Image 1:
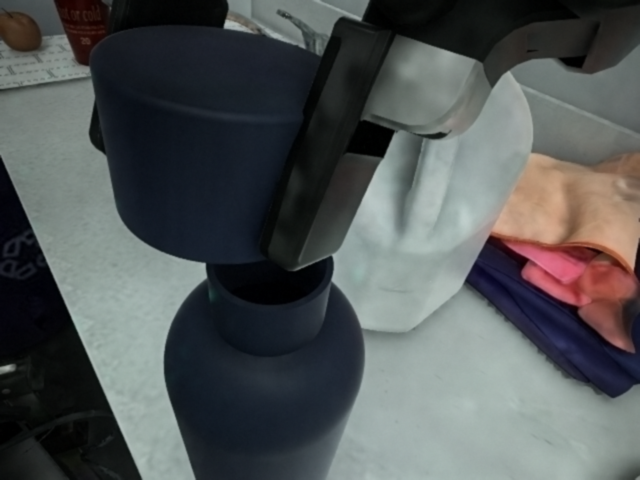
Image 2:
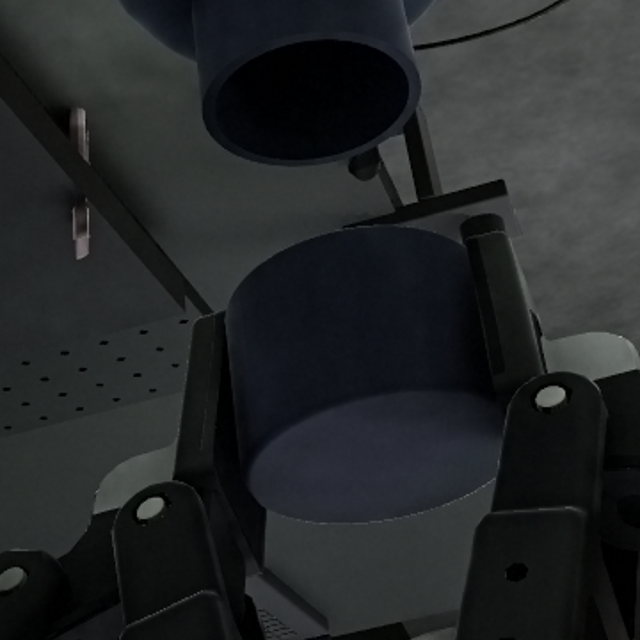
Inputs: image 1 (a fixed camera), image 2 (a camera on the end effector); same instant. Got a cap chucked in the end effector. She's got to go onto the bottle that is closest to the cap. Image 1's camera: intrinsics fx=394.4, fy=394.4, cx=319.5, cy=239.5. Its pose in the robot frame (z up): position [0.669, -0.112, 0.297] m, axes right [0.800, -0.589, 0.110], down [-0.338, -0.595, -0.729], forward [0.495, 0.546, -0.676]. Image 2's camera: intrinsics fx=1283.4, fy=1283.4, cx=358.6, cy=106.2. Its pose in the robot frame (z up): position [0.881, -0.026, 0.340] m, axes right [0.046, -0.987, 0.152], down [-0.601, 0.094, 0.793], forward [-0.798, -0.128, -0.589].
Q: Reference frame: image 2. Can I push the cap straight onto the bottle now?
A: Not yet. Tilt the cap's rear end 5° away from the viewer, pivoting on its leading end. Shift the cap 1.7 mm to the left and 14.5 mm toward the viewer. Then guide it straight on.
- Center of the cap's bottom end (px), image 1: [226, 197]
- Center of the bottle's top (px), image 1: [271, 259]
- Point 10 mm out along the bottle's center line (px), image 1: [272, 234]
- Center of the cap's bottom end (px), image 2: [356, 301]
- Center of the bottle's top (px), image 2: [312, 103]
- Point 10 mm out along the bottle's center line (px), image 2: [320, 152]
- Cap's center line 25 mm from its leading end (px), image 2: [382, 443]
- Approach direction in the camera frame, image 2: [-0.15, -0.79, 0.59]
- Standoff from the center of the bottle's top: 29.7 mm
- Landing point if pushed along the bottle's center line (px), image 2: [330, 150]
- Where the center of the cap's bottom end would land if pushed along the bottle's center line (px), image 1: [231, 287]
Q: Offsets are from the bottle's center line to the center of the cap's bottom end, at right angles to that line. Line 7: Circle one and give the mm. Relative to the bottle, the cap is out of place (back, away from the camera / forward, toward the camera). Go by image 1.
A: Forward, toward the camera, 9.8 mm
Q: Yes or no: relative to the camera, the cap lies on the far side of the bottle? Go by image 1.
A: No
